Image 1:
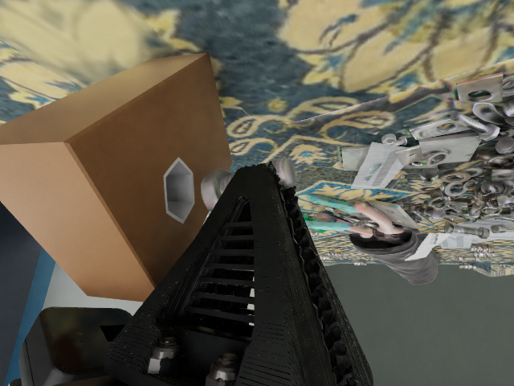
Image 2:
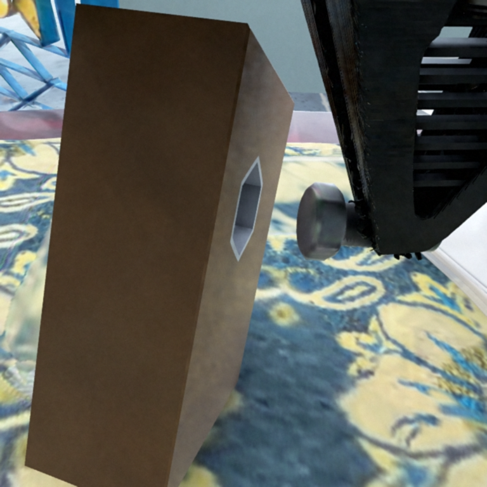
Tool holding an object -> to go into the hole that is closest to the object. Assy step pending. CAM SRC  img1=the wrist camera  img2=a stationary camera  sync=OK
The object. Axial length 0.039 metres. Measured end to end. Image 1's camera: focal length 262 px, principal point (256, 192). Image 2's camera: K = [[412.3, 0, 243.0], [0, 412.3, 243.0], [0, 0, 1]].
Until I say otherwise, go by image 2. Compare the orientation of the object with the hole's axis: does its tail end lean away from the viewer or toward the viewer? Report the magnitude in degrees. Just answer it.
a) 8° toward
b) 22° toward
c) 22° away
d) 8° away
c
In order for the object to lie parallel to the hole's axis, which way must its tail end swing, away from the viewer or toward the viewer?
toward
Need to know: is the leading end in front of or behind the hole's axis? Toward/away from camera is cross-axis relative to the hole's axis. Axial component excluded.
in front
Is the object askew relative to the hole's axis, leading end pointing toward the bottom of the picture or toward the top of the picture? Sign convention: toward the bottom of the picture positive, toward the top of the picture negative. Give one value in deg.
7
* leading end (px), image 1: (215, 194)
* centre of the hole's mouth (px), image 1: (180, 190)
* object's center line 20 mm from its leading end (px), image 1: (250, 183)
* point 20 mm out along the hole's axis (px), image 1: (221, 191)
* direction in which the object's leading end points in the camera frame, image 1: [-0.84, 0.24, 0.50]
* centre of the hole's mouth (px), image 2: (248, 209)
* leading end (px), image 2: (305, 221)
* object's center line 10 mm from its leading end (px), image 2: (340, 223)
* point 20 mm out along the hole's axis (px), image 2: (317, 224)
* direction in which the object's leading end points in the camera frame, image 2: [-0.99, -0.07, -0.15]
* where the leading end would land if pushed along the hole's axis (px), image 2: (247, 208)
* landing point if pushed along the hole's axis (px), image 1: (181, 194)
